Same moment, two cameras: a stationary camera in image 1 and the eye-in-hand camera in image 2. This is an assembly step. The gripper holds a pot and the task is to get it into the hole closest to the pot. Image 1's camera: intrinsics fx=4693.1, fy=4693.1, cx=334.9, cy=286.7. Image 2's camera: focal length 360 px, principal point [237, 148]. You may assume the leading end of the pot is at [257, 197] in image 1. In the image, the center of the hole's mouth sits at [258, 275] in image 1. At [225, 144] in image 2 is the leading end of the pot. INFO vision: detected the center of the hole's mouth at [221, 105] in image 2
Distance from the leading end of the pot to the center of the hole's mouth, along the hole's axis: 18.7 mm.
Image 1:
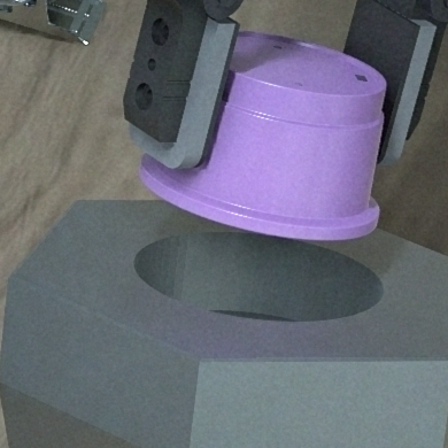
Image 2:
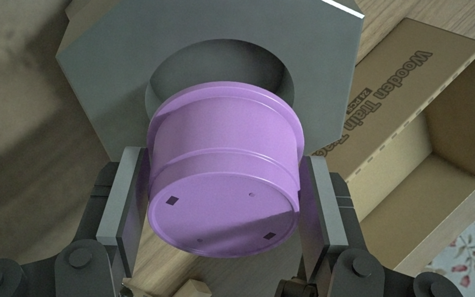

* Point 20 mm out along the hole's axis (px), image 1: [268, 196]
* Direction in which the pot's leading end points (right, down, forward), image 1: [-0.22, 0.93, 0.29]
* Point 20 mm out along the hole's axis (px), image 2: [225, 140]
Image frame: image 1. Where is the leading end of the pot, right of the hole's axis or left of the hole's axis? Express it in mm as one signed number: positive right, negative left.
-2.5
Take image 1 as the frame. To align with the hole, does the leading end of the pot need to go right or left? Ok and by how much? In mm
2.5 mm right
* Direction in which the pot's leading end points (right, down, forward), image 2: [0.00, -0.72, 0.70]
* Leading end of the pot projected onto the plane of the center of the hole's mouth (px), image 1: [248, 271]
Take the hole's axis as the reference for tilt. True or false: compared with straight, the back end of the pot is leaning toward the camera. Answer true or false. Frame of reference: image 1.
false
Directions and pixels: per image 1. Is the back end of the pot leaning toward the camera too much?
No
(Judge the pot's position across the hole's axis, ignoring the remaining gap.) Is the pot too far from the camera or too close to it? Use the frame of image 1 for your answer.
Too far from the camera, by 2.3 mm.
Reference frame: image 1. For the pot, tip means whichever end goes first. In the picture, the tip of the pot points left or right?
left
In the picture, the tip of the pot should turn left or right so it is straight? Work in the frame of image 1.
right
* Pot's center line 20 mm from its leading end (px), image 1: [275, 118]
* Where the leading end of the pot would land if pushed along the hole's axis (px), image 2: [221, 111]
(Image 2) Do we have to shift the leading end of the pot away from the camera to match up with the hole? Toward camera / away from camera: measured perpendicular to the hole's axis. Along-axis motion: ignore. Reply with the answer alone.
No
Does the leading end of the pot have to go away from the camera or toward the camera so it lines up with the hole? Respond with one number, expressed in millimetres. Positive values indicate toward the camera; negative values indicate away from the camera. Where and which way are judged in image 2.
3.4
